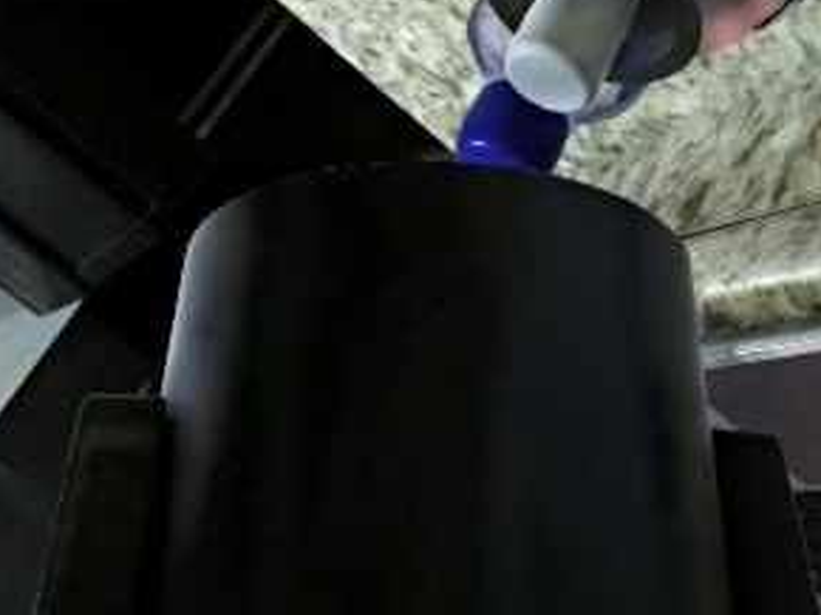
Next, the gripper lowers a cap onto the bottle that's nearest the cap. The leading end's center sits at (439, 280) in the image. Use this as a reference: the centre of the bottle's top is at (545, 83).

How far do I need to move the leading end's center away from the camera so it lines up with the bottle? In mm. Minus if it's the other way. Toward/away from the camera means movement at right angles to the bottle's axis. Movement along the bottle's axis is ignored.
0.3
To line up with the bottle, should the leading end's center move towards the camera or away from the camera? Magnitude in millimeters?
Away, 0.3 mm
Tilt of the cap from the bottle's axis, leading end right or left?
Left
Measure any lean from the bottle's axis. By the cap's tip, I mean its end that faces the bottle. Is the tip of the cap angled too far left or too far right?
Too far left
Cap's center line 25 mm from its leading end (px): (431, 550)
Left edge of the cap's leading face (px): (185, 254)
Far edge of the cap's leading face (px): (397, 363)
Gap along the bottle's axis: 28.3 mm
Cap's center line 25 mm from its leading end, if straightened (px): (317, 516)
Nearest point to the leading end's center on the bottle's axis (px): (442, 283)
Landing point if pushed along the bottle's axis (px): (542, 80)
